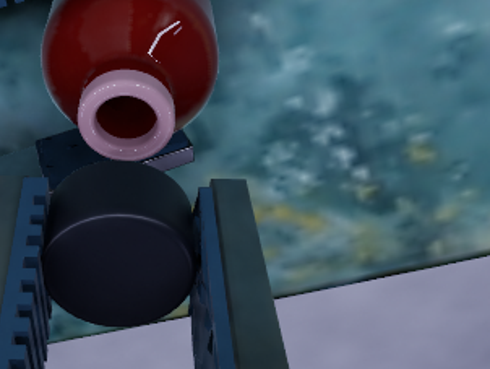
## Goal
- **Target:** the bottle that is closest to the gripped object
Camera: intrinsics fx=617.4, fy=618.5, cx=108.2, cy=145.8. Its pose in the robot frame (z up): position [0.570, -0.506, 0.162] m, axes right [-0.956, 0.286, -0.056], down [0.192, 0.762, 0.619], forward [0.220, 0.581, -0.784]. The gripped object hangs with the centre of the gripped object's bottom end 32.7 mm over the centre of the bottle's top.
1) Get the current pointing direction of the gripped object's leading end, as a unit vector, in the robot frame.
[0.06, 0.10, -0.99]

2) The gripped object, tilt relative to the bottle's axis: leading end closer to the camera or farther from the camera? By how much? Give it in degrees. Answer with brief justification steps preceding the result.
If it were straight, the gripped object would be seen about 45° from end-on
It's seen about 39° from end-on
Its back end leans 45 - 39 = 6° closer to the camera, so its leading end points farther from the camera
Final answer: 6 deg farther

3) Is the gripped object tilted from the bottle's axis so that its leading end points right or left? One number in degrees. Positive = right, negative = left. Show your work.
Leading end at (119, 220)
10 mm back along its center line: (118, 258)
If it were straight, that would be at (116, 263)
The difference has a component of 1.3 px right
At about 6.09 px/mm, that's 1.3 / 6.09 = 0.2 mm
Its back end leans asin(0.2 / 10) = 1° that way, so its leading end points left
Final answer: -1

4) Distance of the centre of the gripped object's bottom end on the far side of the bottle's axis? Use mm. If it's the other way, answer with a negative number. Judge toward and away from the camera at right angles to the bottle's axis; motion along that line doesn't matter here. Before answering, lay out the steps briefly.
Leading end at (119, 220), bottle at (125, 125)
Gap along the axis ≈ 32.7 mm
Pushed straight on, it lands at (125, 113)
Its miss has a component of 11.4 px closer to the camera
Scale that way ≈ 3.69 px/mm
Offset = 11.4 / 3.69 = 3.1 mm
Final answer: -3.1
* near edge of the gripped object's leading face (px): (122, 158)
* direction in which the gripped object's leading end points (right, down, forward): [0.03, -0.53, 0.85]
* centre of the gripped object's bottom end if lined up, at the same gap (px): (118, 232)
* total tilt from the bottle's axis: 6 deg
